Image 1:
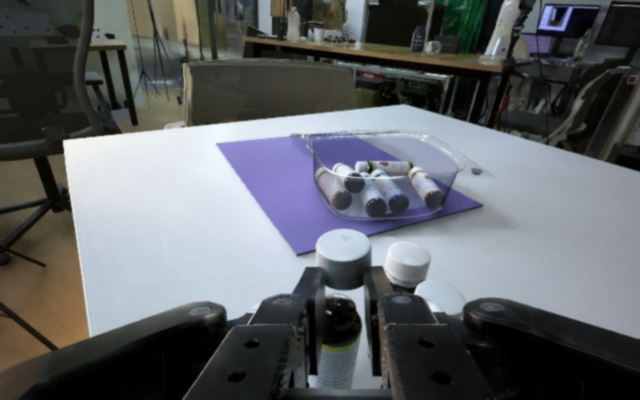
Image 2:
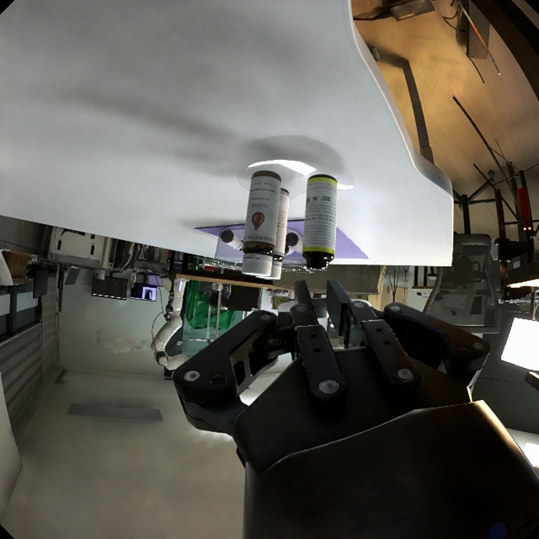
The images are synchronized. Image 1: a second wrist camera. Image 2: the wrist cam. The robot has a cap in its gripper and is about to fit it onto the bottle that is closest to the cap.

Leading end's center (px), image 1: (344, 271)
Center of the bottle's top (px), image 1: (337, 306)
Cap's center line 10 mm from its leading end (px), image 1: (343, 251)
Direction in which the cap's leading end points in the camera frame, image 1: [0.06, 0.88, 0.48]
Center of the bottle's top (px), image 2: (317, 269)
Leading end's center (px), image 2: (313, 298)
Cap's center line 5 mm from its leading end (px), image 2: (314, 305)
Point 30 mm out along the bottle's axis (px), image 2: (313, 310)
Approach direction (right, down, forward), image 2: [0.10, -0.99, 0.08]
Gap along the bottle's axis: 21.0 mm
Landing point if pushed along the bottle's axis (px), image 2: (316, 268)
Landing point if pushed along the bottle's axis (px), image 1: (339, 309)

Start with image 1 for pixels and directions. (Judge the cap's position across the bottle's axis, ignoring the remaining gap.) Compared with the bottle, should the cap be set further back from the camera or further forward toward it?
Further back

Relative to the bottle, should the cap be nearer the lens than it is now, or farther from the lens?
Farther

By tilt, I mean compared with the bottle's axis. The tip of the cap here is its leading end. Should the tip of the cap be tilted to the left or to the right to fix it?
The tip should be tilted to the left.

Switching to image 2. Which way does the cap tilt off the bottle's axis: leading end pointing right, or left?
Left

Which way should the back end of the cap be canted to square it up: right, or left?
It should be canted left.
